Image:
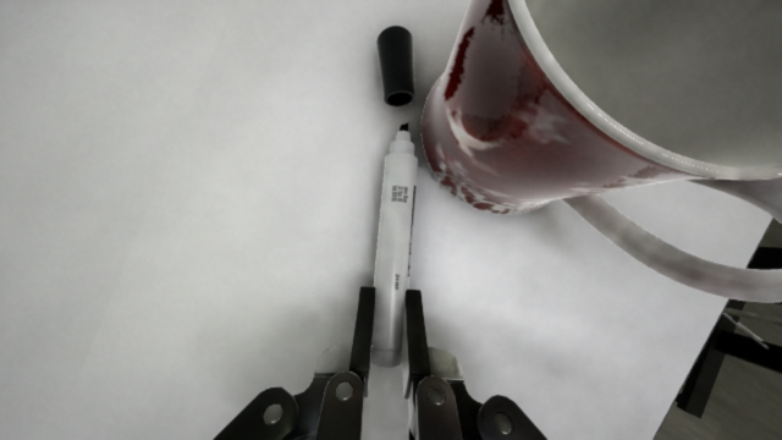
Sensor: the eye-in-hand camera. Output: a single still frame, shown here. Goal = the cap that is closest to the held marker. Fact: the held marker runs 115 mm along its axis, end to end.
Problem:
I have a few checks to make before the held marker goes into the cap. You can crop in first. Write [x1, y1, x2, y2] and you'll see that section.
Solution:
[330, 60, 460, 190]
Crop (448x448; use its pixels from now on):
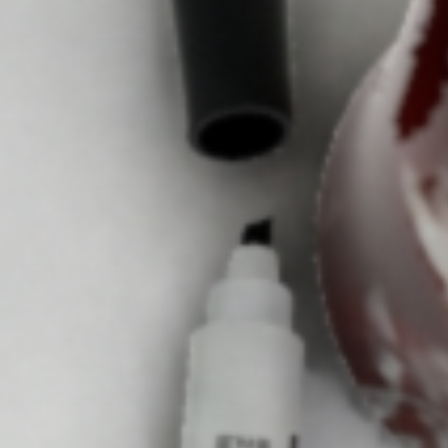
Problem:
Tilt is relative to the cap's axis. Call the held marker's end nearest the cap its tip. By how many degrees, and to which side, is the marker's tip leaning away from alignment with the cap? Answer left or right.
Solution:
8 degrees, right
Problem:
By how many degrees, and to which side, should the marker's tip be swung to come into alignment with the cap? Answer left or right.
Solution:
8 degrees, left
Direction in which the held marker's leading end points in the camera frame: [0.08, -0.99, 0.13]
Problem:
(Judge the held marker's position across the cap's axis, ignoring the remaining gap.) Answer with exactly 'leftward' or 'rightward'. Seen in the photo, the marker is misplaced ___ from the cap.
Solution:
rightward
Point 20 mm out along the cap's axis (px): (250, 264)
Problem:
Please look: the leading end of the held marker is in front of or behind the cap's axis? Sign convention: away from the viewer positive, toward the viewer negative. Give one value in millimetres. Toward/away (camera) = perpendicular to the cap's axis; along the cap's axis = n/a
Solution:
-1.4
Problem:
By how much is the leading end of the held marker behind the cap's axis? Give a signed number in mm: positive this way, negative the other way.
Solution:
-1.4
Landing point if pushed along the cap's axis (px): (254, 129)
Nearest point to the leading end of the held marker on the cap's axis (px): (247, 225)
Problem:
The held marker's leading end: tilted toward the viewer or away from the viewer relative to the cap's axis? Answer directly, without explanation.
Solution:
Away
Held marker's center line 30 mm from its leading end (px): (245, 412)
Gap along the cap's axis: 14.0 mm
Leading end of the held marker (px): (261, 219)
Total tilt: 10°
